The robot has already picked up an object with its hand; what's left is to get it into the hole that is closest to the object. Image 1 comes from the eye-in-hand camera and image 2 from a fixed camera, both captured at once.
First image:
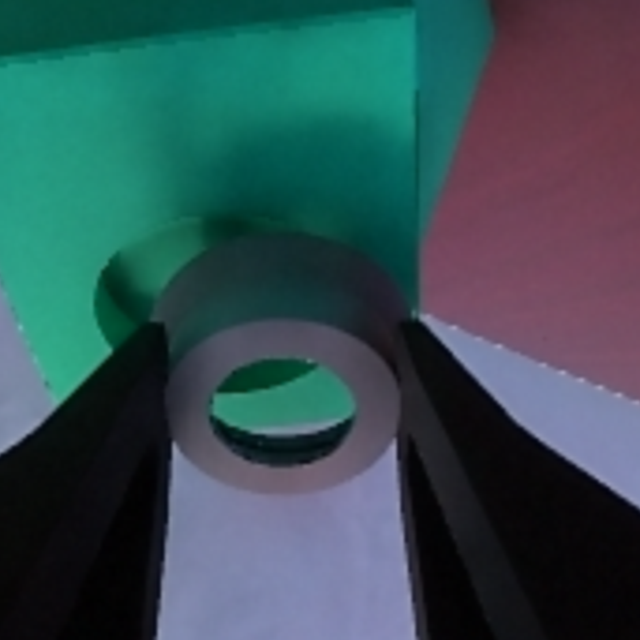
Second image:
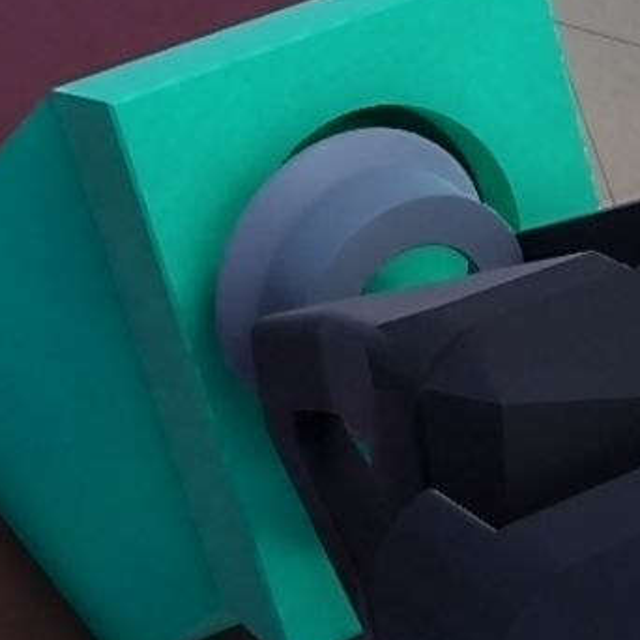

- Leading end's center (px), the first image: (282,345)
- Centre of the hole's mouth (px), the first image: (225,313)
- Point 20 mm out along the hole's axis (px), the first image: (228,423)
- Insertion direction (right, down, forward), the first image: [-0.09, -0.57, 0.82]
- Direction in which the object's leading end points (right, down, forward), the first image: [-0.03, -0.38, 0.92]
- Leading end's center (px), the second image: (353,276)
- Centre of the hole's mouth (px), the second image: (389,256)
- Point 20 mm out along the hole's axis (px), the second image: (464,281)
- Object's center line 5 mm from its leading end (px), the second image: (374,291)
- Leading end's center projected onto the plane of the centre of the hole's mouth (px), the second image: (332,269)
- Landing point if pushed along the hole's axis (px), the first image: (279,313)
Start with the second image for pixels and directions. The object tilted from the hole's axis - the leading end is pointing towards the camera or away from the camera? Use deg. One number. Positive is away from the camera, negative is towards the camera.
-10
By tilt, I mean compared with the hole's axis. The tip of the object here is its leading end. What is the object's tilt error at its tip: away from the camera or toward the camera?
The tip is off by 10° toward the camera.
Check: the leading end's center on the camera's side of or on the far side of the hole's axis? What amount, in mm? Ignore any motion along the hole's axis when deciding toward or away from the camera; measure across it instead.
Camera's side, 7.0 mm
